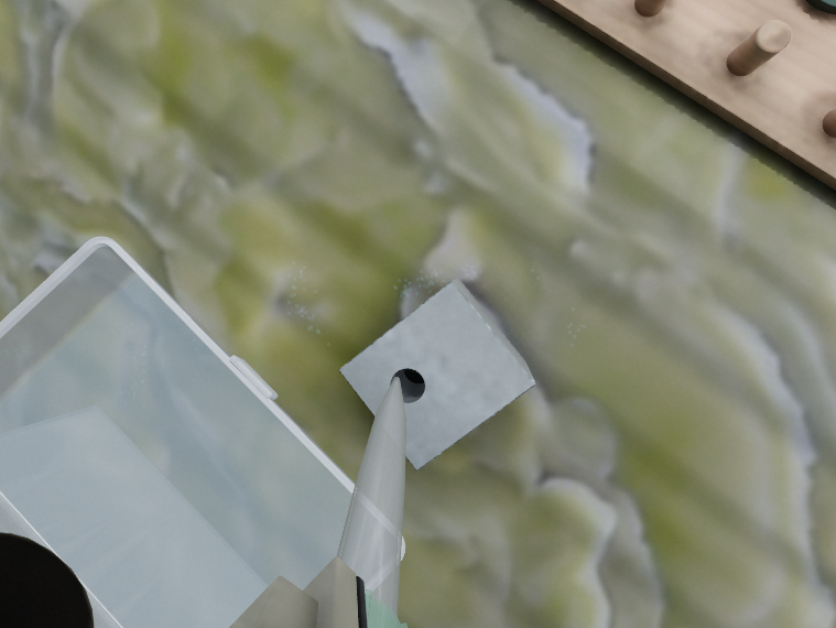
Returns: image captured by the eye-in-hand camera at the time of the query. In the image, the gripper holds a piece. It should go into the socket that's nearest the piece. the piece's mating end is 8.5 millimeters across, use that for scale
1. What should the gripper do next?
Tilt the piece's back end 5 deg to the left and 7 deg toward the top of the picture, pivoting on its leading end. Shift the piece 2.9 mm to the right and 2.8 mm toward the bottom of the picture. Then slide it straight in.
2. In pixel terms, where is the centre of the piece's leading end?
(396, 379)
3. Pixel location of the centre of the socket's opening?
(407, 385)
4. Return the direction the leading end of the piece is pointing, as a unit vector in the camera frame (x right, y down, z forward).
[0.12, -0.19, 0.97]
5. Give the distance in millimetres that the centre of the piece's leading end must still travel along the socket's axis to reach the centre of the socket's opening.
Unclear from nearly end-on: probably 1 to 25 mm. A look from the side would help.
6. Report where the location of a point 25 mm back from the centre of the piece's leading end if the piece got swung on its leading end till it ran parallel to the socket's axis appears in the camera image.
(385, 393)
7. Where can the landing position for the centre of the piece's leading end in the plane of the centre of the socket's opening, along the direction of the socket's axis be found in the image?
(398, 377)
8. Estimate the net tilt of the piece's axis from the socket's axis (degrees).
9 deg
